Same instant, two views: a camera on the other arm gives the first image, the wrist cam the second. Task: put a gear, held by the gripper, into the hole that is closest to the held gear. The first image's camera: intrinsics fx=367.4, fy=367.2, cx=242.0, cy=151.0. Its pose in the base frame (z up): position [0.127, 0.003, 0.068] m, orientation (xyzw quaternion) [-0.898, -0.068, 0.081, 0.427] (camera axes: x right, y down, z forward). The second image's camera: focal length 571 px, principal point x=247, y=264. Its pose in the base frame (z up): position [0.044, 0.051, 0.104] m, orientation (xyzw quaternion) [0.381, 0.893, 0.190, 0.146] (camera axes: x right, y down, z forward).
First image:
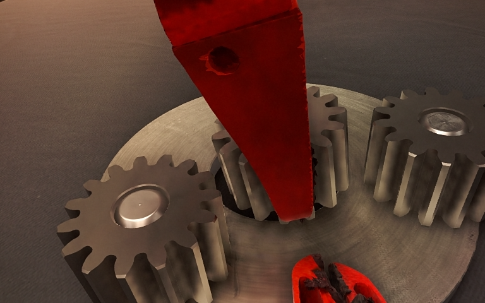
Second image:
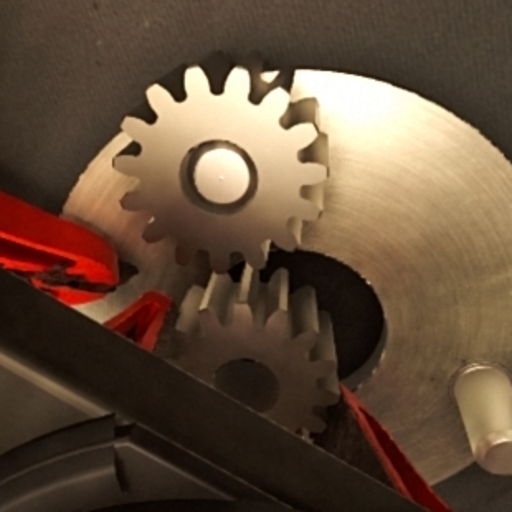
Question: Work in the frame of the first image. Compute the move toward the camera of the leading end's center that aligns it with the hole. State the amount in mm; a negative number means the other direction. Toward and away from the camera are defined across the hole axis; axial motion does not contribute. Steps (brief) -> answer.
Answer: The first image: leading end at x=287, y=177, hole at x=274, y=169
The second image: leading end at x=252, y=336, hole at x=291, y=333
Let g be the gap along the axis, d the offset away from the first image's camera, and s the offset to the right in the first image
s ≈ 4.9 mm
In the first image it looks -3.0 mm out along the axis: 0.75 g + 0.66 d - 0.02 s = -3.0
In the second image it looks -10.4 mm across the axis (right is positive): 0.84 d - 0.54 s = -10.4
Solving: g = 4.3 mm, d = -9.2 mm
Answer: -9.2

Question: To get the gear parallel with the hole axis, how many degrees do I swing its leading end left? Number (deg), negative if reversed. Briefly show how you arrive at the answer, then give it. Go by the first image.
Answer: Leading end at x=287, y=177
10 mm back along its center line: x=283, y=156
If it were straight, that would be at x=287, y=155
The difference has a component of 3.7 px left
At about 2.97 px/mm, that's 3.7 / 2.97 = 1.2 mm
Its back end leans asin(1.2 / 10) = 7° that way, so its leading end points right
Answer: 7

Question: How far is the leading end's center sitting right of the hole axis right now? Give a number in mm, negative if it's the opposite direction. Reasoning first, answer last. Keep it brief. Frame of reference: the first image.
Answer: Leading end at x=287, y=177, hole at x=274, y=169
Gap along the axis ≈ 4.3 mm
Pushed straight in, it lands at x=287, y=185
Its miss has a component of 13.1 px right
Scale that way ≈ 2.69 px/mm
Offset = 13.1 / 2.69 = 4.9 mm
Answer: 4.9
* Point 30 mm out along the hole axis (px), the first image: x=271, y=101
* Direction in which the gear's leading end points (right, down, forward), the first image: [0.21, 0.75, 0.63]
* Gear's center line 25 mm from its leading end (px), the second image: x=245, y=387
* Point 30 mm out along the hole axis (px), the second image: x=285, y=408
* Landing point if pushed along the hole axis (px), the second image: x=254, y=327
